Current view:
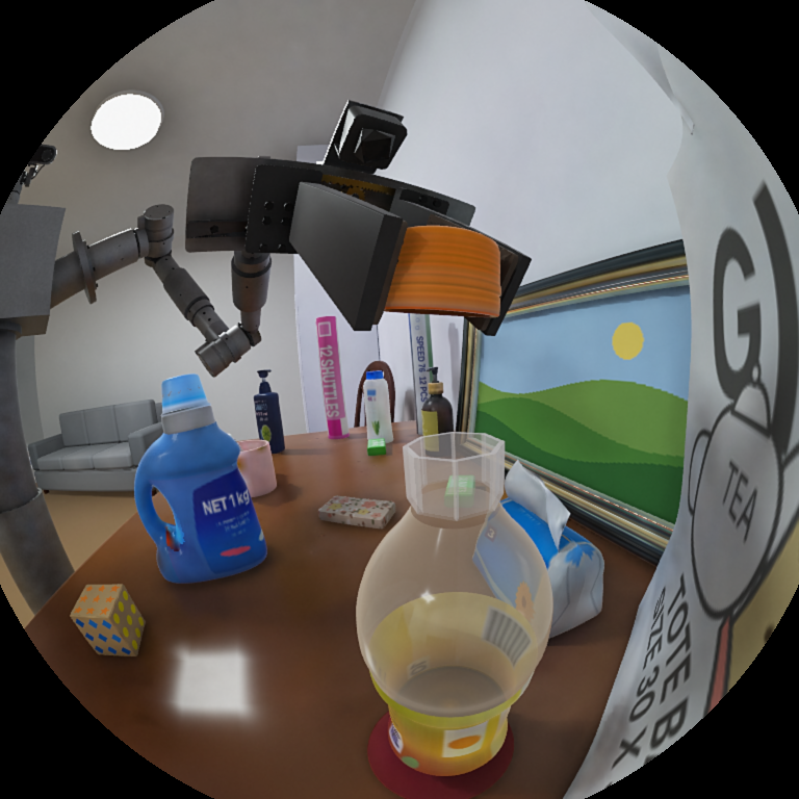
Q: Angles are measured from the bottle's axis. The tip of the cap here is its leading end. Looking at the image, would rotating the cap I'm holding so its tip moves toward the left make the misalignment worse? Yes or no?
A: Yes

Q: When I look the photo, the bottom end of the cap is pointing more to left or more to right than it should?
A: left

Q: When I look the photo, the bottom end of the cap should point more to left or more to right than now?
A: right

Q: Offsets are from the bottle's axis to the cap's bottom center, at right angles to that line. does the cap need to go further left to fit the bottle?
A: no

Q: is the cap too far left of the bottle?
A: yes

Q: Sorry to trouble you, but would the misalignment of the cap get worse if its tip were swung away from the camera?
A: Yes

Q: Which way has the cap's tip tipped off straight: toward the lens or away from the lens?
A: Away from the lens, by 5.7°.

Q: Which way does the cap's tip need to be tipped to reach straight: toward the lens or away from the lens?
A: Toward the lens, by 5.7°.

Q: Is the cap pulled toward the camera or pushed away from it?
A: pushed

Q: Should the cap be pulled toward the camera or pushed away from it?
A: pulled
